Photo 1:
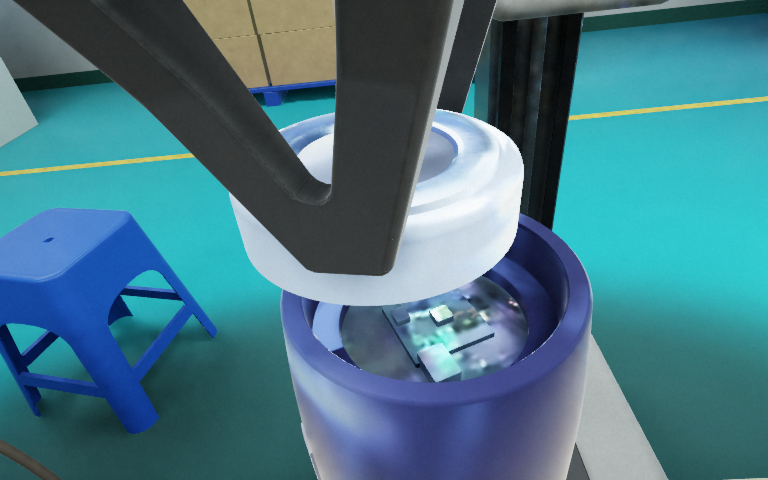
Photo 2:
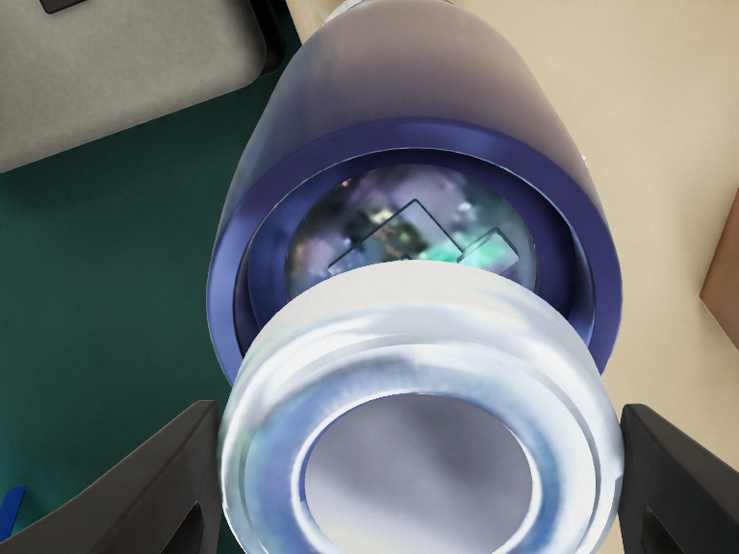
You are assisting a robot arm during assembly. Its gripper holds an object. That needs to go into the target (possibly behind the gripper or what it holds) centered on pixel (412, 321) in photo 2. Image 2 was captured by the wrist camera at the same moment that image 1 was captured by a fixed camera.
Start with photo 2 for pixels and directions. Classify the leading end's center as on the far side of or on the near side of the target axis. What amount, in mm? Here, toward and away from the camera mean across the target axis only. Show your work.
Photo 2: leading end at (416, 430), target at (412, 321)
Photo 1: leading end at (379, 213), target at (429, 272)
Let g be the gap along the axis, d the offset away from photo 2's camera, and s the offset to the right in photo 2
s ≈ -0.1 mm
In photo 2 it looks 17.4 mm out along the axis: 0.5 g + 0.87 d = 17.4
In photo 1 it looks 13.9 mm out along the axis: 0.77 g + 0.13 d - 0.63 s = 13.9
Solving: g = 16.2 mm, d = 10.7 mm
So: Far side, 10.7 mm
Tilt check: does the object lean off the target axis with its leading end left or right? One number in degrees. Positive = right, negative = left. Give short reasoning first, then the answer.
Leading end at (416, 430)
10 mm back along its center line: (417, 470)
If it were straight, that would be at (418, 471)
The difference has a component of 0.8 px left
At about 6.69 px/mm, that's 0.8 / 6.69 = 0.1 mm
Its tail end leans asin(0.1 / 10) = 1° that way, so its leading end points right
So: 1
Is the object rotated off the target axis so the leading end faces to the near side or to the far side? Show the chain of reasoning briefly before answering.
If it were straight, the object would be seen about 38° from end-on
It's seen about 36° from end-on
Its tail end leans 38 - 36 = 2° to the near side, so its leading end points to the far side
So: Far side
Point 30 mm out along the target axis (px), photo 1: (424, 158)
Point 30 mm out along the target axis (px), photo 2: (417, 429)
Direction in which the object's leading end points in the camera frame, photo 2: [0.04, -0.42, 0.90]
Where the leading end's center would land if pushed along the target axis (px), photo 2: (414, 374)
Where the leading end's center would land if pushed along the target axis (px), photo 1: (386, 268)
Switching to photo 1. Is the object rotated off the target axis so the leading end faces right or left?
Left
